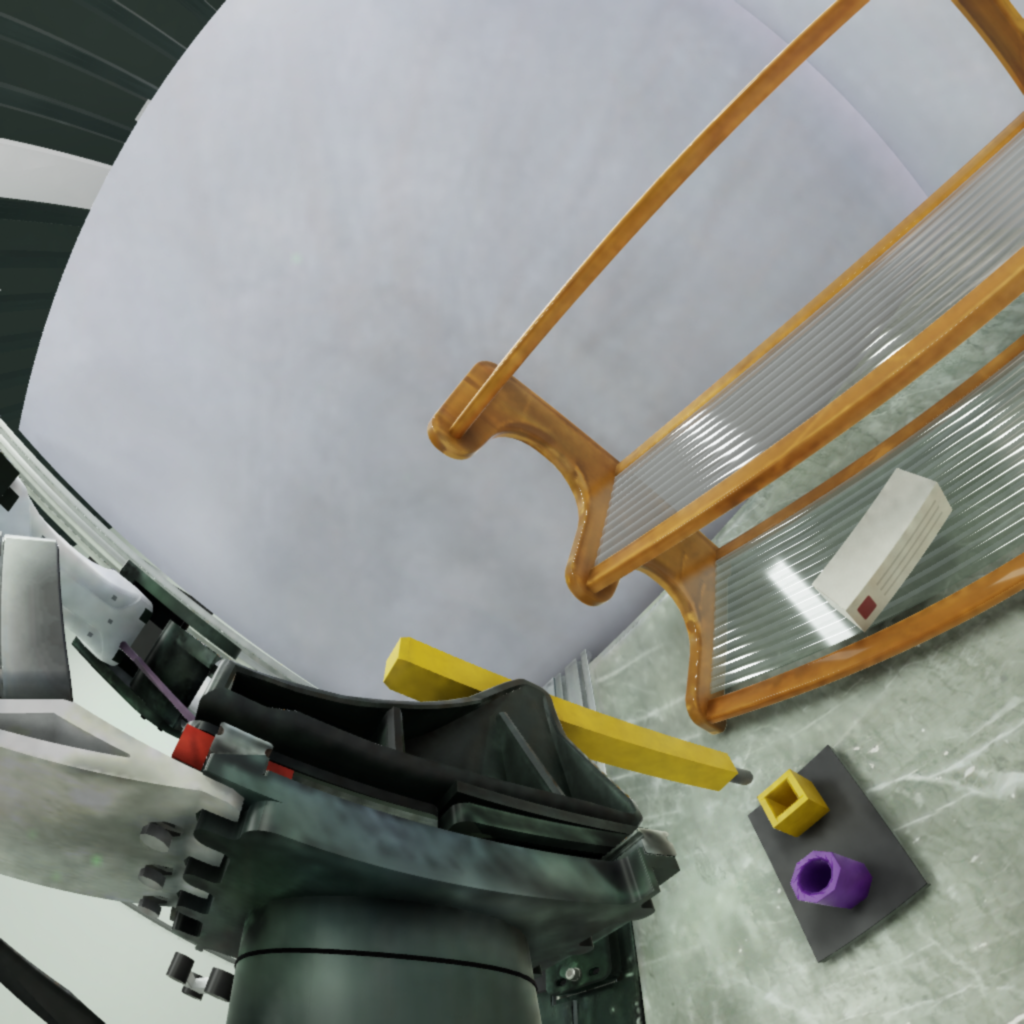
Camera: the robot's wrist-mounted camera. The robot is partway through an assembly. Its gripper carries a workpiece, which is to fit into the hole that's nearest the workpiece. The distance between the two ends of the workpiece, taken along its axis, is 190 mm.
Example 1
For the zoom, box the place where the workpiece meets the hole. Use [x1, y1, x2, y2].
[700, 720, 830, 850]
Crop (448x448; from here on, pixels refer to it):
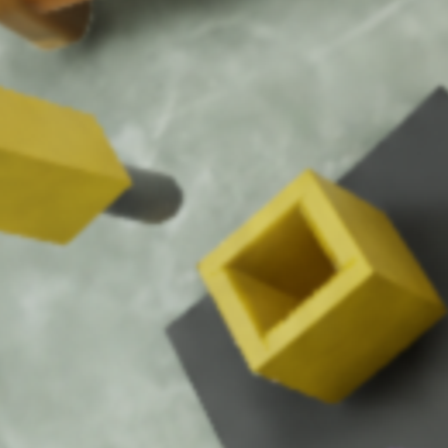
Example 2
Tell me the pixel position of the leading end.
(168, 201)
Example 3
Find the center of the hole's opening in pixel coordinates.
(281, 269)
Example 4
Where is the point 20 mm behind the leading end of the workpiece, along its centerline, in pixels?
(88, 182)
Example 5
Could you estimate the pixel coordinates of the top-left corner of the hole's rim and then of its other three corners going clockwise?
(224, 266), (298, 202), (340, 271), (262, 336)
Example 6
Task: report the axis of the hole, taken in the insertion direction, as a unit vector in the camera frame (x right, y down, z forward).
[0.79, 0.58, 0.21]
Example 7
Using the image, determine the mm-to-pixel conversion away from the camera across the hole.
4.6
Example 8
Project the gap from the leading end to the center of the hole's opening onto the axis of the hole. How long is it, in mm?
42.3 mm
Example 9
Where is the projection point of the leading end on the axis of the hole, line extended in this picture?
(148, 200)
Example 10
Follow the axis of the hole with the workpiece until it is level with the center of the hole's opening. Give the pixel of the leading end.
(301, 270)
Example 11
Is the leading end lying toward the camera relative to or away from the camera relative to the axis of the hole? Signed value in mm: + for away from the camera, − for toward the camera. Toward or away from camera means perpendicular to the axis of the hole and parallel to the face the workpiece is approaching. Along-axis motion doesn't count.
-3.9
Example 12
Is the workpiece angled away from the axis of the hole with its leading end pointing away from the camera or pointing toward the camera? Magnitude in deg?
Away, 2°
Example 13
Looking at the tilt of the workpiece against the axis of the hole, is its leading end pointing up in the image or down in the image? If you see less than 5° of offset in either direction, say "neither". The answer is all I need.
Up
